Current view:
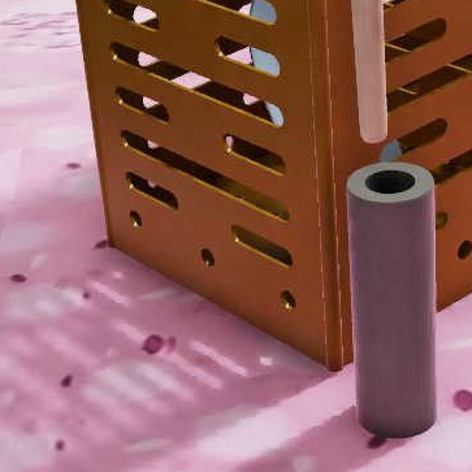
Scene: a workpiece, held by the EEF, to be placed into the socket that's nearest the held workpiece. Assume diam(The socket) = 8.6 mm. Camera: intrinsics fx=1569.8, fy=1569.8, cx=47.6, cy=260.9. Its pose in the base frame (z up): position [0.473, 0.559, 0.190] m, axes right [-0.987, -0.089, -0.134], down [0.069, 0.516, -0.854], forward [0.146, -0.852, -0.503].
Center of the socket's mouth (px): [390, 181]
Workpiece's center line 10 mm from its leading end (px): [371, 87]
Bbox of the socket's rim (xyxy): [364, 170, 415, 193]
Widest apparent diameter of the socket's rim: 51 px
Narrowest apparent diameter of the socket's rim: 24 px
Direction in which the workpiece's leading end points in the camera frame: [0.16, 0.81, 0.56]
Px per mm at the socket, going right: 5.9
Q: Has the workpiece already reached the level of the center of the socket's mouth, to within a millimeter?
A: No
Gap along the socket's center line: 9.8 mm
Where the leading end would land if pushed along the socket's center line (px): [375, 189]
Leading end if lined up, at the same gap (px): [388, 131]
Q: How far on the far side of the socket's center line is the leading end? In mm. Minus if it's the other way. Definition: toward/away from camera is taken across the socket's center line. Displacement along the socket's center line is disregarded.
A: -2.6
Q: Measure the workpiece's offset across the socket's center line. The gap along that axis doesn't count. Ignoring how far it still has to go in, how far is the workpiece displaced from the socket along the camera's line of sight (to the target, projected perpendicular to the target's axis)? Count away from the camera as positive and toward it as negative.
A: -2.6 mm
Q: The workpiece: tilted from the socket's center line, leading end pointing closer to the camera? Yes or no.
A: No
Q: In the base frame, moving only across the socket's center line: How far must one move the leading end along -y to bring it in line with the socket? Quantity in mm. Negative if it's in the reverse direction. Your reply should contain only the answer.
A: 2.4
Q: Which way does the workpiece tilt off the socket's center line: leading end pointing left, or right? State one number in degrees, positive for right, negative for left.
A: 0.9
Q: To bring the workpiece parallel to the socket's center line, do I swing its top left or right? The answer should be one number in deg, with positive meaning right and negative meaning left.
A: 0.9
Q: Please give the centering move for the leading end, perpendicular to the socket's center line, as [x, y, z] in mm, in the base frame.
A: [-2.6, -2.4, 0.0]
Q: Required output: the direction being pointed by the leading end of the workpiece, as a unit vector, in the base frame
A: [-0.02, -0.07, -1.00]
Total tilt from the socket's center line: 4.4 degrees
